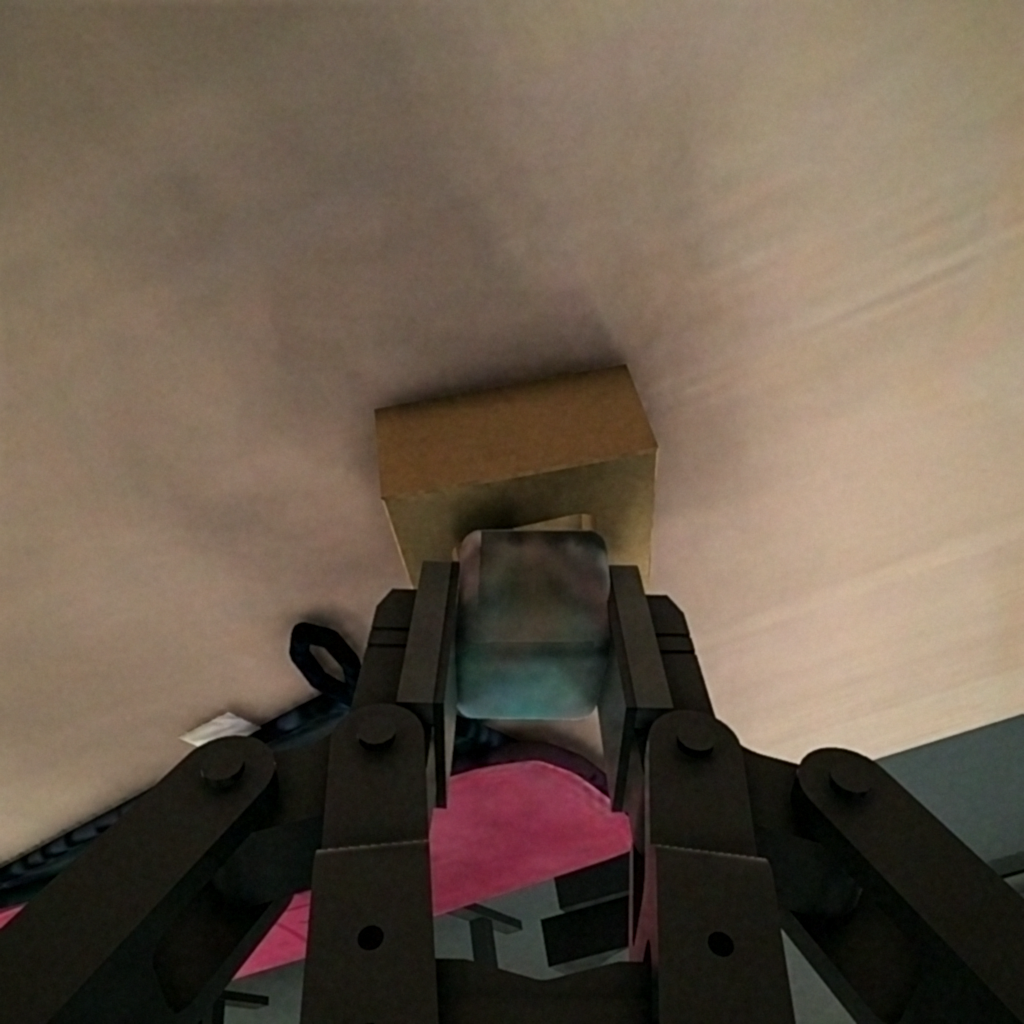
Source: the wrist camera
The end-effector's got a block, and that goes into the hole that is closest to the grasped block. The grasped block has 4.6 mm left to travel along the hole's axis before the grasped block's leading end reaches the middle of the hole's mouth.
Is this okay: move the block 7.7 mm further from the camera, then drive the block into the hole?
No. Tilt the block's tail end 9.7 degrees to the right, pivoting on its leading end. Twist it 8.0 degrees anticlockwise, as seen from its tail end. Then make that move, and slide it straight in.
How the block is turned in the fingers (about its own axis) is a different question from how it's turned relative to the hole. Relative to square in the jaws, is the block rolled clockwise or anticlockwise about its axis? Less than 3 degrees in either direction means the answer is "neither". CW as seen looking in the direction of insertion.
neither
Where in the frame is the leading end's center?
(529, 566)
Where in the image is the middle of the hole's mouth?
(528, 570)
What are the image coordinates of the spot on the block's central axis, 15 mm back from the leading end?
(530, 635)
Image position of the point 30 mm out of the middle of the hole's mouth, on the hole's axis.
(558, 708)
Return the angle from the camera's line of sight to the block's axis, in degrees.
53.2
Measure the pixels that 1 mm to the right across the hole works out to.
5.1
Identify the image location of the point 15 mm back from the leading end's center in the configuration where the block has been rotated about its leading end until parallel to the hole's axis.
(544, 634)
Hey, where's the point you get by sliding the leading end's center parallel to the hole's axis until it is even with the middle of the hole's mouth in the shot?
(525, 547)
